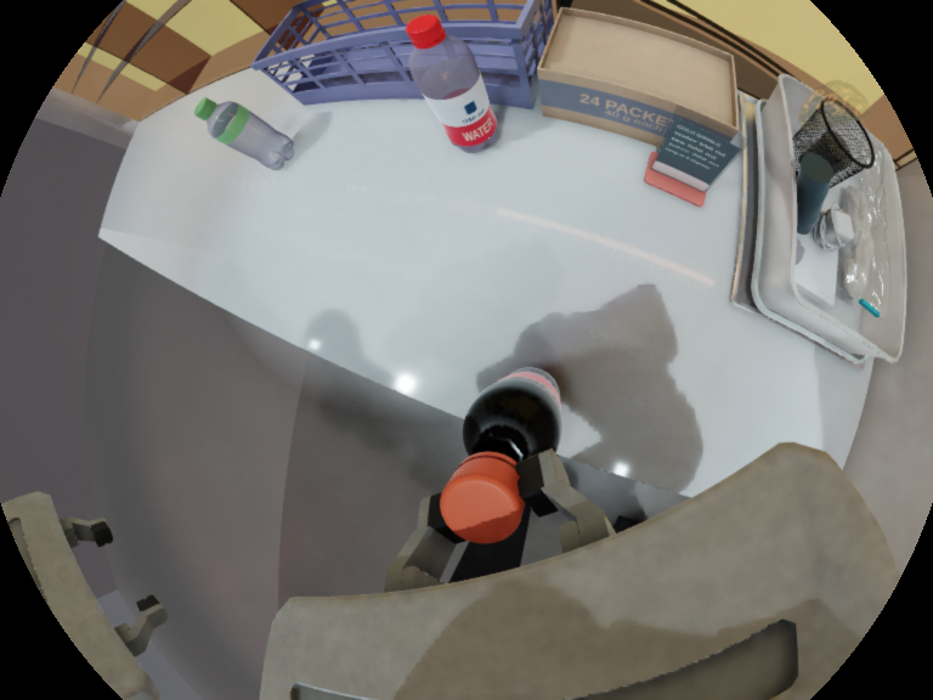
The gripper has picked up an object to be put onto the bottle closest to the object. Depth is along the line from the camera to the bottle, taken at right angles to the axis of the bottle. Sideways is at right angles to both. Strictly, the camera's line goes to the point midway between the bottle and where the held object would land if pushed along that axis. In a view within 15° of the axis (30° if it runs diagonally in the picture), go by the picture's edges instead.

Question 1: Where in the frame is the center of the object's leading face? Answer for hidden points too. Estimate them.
(491, 485)

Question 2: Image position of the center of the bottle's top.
(496, 461)

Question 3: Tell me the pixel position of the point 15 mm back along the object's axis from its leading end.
(482, 503)

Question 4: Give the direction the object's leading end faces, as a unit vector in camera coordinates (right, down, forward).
[0.27, -0.07, 0.96]

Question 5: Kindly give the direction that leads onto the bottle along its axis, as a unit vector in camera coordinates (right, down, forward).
[0.25, -0.01, 0.97]

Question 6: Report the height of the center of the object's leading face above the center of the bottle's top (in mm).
20.8

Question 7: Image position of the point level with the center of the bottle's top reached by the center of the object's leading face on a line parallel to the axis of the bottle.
(499, 468)

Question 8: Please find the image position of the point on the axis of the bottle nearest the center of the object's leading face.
(487, 477)

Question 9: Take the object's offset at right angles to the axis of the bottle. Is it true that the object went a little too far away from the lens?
Yes

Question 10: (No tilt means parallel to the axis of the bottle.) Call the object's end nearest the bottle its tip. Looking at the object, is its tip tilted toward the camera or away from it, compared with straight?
toward

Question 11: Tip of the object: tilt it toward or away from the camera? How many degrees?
Away, 3°
